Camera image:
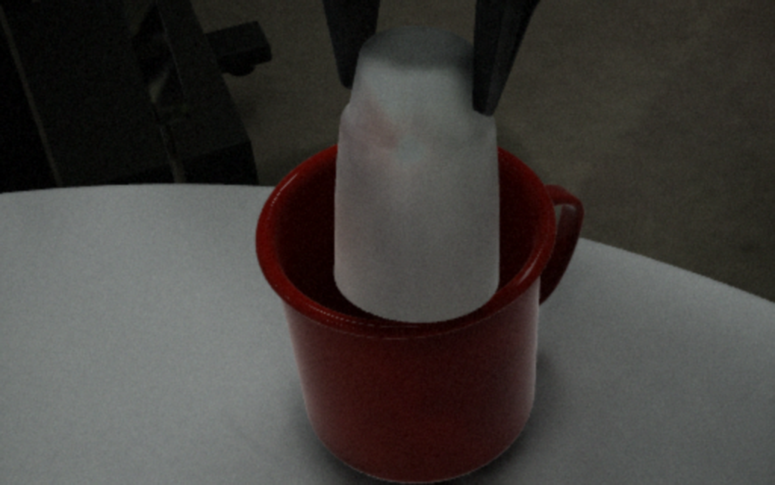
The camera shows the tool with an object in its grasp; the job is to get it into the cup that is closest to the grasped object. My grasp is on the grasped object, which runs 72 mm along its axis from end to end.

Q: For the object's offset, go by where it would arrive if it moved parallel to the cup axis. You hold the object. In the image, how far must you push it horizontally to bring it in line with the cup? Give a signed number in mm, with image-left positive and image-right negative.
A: +2.4 mm
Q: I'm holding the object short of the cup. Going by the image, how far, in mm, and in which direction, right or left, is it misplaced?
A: 2.4 mm, right
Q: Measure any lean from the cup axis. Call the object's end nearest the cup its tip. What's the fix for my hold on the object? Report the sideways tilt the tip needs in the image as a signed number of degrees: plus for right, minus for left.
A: 6°
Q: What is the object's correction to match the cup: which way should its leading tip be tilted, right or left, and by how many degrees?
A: Right, 6 degrees
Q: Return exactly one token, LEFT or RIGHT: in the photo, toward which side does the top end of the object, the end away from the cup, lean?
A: RIGHT
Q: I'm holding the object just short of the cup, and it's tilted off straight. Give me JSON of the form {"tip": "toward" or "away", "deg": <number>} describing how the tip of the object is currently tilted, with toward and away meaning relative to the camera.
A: {"tip": "toward", "deg": 11}
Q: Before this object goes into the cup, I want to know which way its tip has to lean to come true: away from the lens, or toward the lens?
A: Away from the lens
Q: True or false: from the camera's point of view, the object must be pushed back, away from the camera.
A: True
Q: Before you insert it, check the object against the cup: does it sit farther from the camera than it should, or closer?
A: Closer
